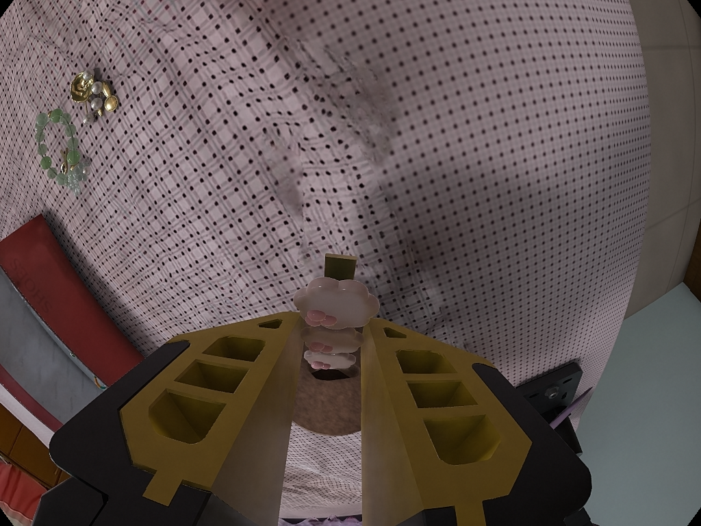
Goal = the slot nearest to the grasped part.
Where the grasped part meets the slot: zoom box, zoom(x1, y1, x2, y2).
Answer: zoom(280, 290, 400, 410)
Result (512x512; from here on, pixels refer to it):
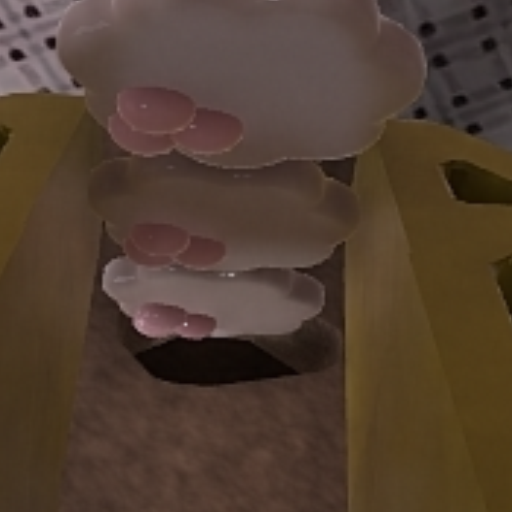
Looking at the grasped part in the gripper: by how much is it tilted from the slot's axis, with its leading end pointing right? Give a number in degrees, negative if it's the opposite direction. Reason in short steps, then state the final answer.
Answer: Leading end at [209, 325]
50 mm back along its center line: [237, 112]
If it were straight, that would be at [250, 177]
The difference has a component of 14.2 px left
At about 17.15 px/mm, that's 14.2 / 17.15 = 0.8 mm
Its back end leans asin(0.8 / 50) = 1° that way, so its leading end points right
=> 1
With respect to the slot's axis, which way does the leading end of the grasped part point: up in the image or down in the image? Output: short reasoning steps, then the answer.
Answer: Leading end at [209, 325]
50 mm back along its center line: [237, 112]
If it were straight, that would be at [250, 177]
The difference has a component of 65.9 px up in the image
At about 16.12 px/mm, that's 65.9 / 16.12 = 4.1 mm
Its back end leans asin(4.1 / 50) = 5° that way, so its leading end points down in the image
=> Down
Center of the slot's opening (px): [230, 335]
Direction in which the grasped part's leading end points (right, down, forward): [-0.10, 0.57, 0.82]
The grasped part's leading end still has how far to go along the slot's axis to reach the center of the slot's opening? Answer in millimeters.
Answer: Hard to tell when looking along the axis: about 0 to 14 mm. A side view would help.
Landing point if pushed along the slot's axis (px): [208, 330]
